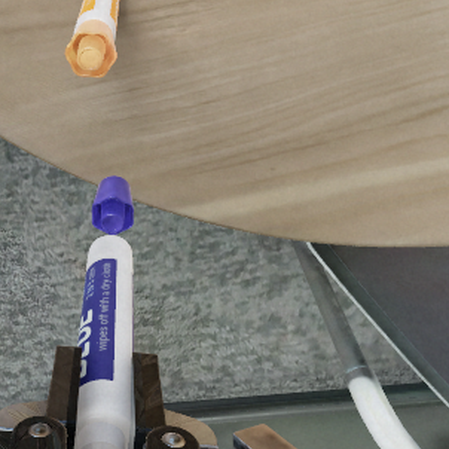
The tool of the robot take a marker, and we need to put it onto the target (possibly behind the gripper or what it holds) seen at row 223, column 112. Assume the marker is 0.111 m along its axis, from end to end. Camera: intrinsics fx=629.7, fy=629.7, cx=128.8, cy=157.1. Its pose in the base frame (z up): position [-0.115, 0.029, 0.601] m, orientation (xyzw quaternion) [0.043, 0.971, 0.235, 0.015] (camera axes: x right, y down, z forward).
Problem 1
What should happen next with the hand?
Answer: Tilt the marker's tail end 5° farther from the camera, pivoting on its leading end. Shift the marker 2.3 mm farther from the camera. Then push it straight on.
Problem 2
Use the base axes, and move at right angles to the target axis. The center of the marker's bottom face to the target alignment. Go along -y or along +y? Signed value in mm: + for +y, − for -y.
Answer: 2.2
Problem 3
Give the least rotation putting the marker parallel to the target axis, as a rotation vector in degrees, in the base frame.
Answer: [-5, 1, 0]
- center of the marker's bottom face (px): (110, 254)
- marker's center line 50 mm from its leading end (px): (106, 335)
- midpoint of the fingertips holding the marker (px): (103, 381)
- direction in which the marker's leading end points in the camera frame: [0.00, -0.37, 0.93]
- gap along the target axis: 24.8 mm
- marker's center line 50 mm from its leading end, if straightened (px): (104, 346)
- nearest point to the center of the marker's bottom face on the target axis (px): (110, 258)
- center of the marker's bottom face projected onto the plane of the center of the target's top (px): (112, 219)
